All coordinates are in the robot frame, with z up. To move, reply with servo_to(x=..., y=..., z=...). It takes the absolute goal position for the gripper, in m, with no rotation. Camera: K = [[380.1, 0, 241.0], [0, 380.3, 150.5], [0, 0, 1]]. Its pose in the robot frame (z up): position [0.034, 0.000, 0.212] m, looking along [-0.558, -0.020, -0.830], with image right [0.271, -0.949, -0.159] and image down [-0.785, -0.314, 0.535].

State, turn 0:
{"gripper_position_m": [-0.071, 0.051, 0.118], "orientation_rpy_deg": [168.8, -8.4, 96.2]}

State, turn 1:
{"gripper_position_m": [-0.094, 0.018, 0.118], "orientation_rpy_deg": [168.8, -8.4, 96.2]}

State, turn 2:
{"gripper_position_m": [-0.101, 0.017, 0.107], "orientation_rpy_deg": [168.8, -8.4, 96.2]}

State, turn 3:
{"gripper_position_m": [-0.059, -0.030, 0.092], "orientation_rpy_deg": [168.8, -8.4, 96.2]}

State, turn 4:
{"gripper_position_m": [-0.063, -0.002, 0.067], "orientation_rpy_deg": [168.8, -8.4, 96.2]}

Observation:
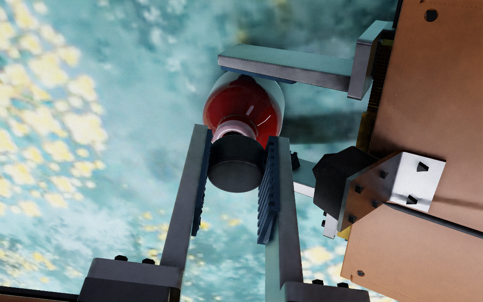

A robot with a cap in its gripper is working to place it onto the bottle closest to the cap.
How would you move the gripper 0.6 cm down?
servo_to(x=-0.063, y=-0.002, z=0.061)
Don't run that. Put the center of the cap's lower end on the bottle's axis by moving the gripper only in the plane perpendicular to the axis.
servo_to(x=-0.069, y=0.001, z=0.067)
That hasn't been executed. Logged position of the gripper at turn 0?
[-0.071, 0.051, 0.118]
